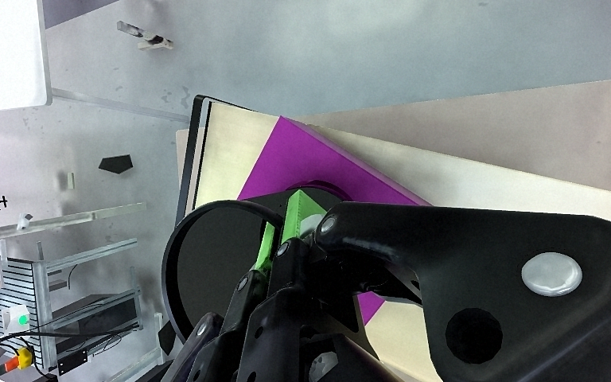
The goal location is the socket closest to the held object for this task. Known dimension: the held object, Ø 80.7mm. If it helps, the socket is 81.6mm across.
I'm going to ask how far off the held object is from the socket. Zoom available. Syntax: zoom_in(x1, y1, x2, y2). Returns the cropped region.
zoom_in(160, 110, 410, 360)
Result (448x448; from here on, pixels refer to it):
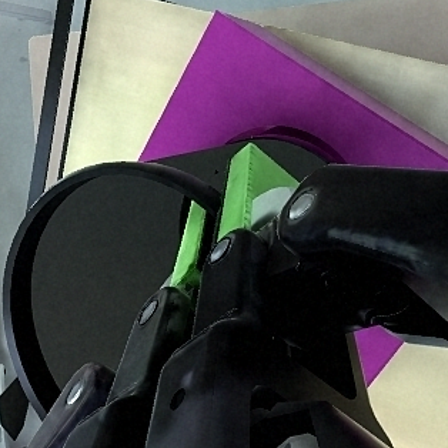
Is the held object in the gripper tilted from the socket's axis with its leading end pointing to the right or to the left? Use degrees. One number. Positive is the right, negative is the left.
0
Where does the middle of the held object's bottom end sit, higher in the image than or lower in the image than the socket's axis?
Lower
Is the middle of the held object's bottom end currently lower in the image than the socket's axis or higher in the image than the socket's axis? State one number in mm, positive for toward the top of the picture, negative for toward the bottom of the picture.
-2.0
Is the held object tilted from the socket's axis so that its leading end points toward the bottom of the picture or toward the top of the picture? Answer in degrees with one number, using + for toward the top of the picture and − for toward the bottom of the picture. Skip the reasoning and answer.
0
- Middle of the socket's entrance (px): [276, 217]
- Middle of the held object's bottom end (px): [274, 233]
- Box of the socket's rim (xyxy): [195, 125, 368, 307]
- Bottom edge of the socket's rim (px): [275, 306]
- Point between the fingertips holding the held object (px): [253, 193]
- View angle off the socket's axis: 24°
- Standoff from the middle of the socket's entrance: 17.7 mm
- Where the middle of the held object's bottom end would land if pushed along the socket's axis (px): [289, 223]
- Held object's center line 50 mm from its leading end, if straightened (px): [218, 270]
